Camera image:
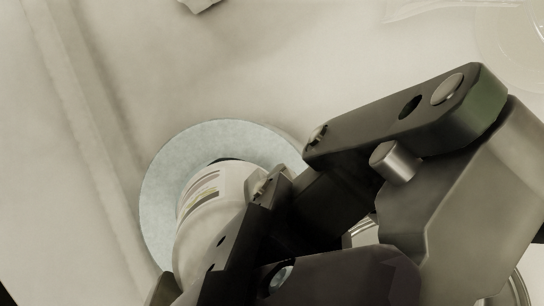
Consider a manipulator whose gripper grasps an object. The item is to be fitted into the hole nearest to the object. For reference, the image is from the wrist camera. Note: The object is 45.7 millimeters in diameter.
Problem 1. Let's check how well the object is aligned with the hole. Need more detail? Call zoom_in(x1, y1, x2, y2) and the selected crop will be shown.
zoom_in(130, 66, 370, 306)
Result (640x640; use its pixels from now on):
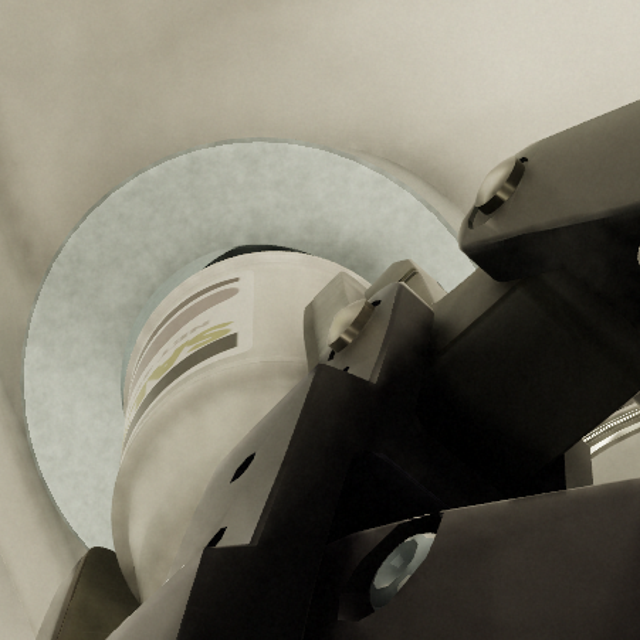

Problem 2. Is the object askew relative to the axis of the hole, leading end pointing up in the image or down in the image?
up

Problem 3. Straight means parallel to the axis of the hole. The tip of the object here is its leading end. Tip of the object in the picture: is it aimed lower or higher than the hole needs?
higher

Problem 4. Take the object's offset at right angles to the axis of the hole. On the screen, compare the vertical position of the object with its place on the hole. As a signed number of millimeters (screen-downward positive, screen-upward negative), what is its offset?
-1 mm

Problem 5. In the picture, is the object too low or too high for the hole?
It's too high in the picture.

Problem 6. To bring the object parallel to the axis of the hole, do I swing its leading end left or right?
right

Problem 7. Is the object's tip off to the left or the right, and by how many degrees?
The left, 11°
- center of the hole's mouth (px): (260, 387)
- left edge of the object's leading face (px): (125, 401)
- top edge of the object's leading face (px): (275, 250)
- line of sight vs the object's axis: 17°
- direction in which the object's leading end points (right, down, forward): [-0.08, -0.17, 0.98]

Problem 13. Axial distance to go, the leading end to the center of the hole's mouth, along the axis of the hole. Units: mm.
Can't tell exactly from nearly end-on: about 5 to 28 mm. A side view would settle it.
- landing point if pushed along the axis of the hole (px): (288, 384)
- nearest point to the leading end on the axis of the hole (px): (246, 399)
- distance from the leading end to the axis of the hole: 5 mm
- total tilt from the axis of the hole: 13°
